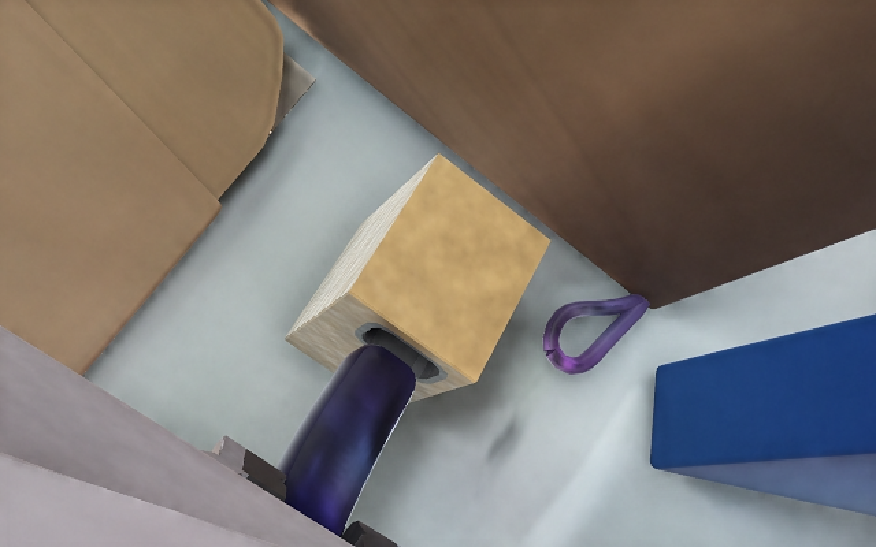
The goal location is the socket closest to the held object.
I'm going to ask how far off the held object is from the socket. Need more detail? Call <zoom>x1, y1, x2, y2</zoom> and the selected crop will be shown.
<zoom>210, 240, 500, 530</zoom>
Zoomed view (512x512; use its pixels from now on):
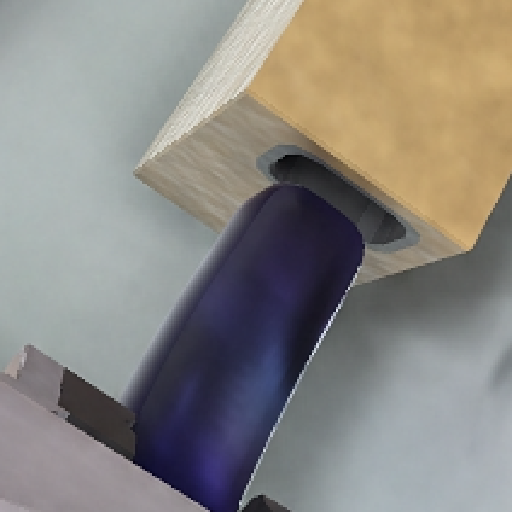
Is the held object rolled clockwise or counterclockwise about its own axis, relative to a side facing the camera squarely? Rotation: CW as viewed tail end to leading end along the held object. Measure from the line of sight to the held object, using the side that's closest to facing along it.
Clockwise
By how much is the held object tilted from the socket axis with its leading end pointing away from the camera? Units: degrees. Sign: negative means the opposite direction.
+4
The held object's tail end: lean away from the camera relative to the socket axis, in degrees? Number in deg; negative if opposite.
-4
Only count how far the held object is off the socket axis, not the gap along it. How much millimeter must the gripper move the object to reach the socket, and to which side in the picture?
1.8 mm to the right
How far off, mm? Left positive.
1.8 mm
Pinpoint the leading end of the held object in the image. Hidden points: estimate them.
(316, 207)
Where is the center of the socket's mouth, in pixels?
(336, 200)
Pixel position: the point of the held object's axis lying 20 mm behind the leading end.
(241, 337)
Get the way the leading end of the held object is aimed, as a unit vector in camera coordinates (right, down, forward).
[0.43, -0.75, 0.50]
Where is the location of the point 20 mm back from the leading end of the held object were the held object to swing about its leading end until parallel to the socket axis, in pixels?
(238, 339)
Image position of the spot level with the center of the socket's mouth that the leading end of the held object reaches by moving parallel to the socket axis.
(324, 193)
